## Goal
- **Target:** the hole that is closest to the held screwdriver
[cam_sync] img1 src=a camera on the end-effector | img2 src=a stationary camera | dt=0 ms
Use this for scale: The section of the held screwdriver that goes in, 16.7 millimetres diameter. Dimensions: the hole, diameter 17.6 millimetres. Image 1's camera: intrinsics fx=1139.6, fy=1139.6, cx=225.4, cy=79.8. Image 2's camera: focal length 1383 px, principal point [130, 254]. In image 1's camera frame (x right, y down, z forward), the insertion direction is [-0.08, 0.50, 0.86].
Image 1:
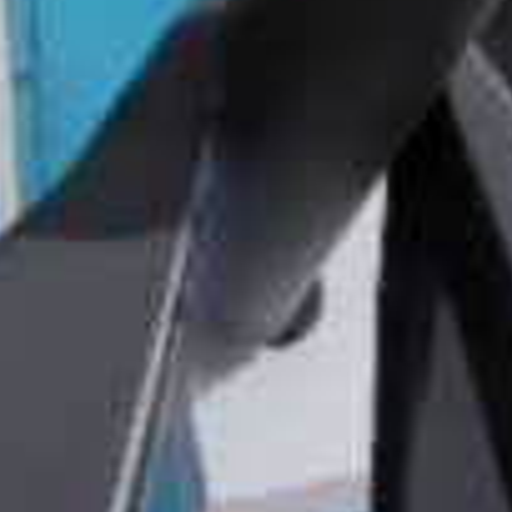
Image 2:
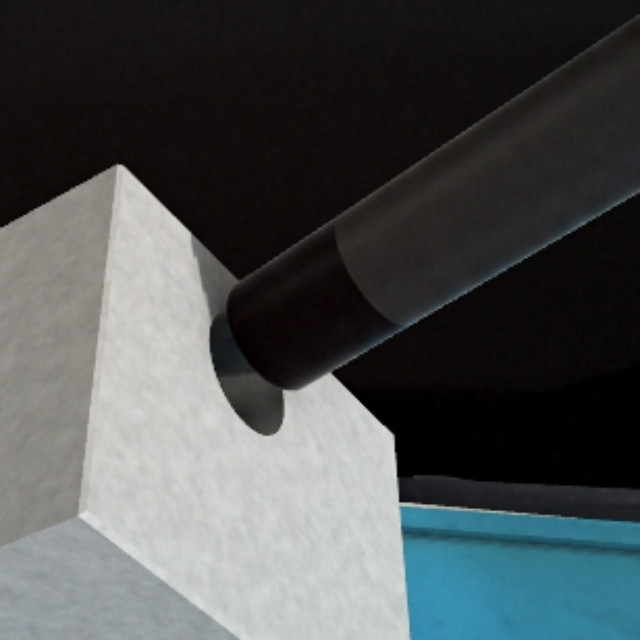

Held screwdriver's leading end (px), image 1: [241, 293]
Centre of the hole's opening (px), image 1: [267, 292]
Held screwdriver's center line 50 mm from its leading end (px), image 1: [276, 199]
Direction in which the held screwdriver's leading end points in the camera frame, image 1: [-0.06, 0.38, 0.92]
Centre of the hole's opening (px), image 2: [247, 373]
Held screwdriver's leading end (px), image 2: [264, 339]
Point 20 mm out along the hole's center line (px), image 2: [377, 316]
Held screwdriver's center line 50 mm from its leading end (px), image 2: [586, 137]
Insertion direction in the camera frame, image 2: [-0.78, 0.40, 0.48]
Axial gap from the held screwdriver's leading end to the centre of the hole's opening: 2.8 mm
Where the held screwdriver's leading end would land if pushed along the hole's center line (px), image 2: [247, 346]
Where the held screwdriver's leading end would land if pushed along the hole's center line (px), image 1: [240, 299]

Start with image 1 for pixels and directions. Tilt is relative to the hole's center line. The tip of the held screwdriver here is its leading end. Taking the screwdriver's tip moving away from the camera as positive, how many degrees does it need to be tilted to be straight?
-8°

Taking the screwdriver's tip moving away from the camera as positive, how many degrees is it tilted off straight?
8°

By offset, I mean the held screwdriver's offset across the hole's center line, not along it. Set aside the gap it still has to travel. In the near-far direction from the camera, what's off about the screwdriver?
It's too near the camera.

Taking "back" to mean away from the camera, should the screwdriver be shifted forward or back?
back

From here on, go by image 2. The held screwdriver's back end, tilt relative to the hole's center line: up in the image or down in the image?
Up

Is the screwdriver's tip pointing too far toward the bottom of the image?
Yes

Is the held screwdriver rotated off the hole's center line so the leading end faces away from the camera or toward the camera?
Away

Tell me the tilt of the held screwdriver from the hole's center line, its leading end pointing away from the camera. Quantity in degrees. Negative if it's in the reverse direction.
3
